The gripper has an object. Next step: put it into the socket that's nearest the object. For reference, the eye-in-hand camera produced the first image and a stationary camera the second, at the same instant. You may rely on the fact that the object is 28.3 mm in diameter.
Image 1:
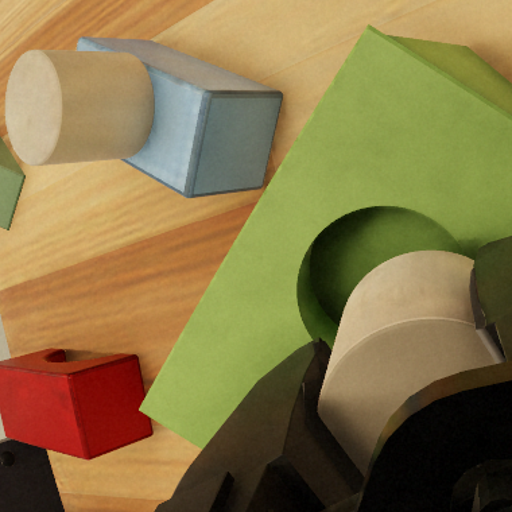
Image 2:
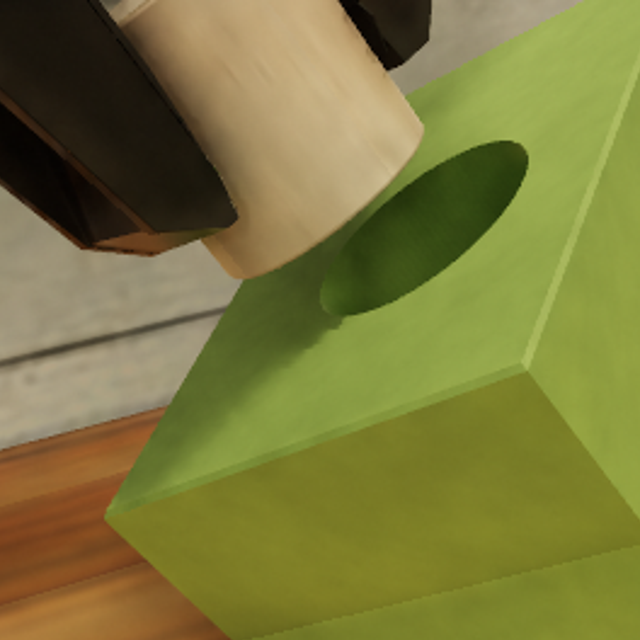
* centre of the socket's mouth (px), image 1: (385, 293)
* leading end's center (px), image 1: (430, 335)
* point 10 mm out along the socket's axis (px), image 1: (383, 311)
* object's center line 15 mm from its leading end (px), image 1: (431, 376)
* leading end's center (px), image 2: (325, 201)
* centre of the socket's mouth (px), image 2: (421, 226)
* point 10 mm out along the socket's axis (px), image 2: (369, 157)
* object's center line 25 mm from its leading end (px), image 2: (186, 14)
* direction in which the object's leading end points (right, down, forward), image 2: [0.56, 0.68, 0.47]
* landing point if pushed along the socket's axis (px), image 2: (365, 251)
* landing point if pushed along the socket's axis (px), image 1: (429, 321)

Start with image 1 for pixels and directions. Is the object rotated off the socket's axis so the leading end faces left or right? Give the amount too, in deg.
right, 1°

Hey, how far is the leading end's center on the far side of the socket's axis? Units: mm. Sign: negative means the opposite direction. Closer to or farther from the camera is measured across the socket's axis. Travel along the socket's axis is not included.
4.7

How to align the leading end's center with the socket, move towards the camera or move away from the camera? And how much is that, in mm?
towards, 4.7 mm

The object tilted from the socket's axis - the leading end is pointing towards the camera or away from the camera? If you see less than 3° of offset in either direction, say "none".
towards

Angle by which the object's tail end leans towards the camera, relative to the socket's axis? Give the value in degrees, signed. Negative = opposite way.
-4

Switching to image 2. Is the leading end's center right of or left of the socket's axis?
left

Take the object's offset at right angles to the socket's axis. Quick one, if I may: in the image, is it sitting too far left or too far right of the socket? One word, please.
left

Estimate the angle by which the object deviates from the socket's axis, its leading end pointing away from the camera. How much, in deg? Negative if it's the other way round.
-4

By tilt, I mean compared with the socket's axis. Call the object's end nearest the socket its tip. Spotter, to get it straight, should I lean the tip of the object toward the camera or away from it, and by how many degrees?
Away from the camera, 4°
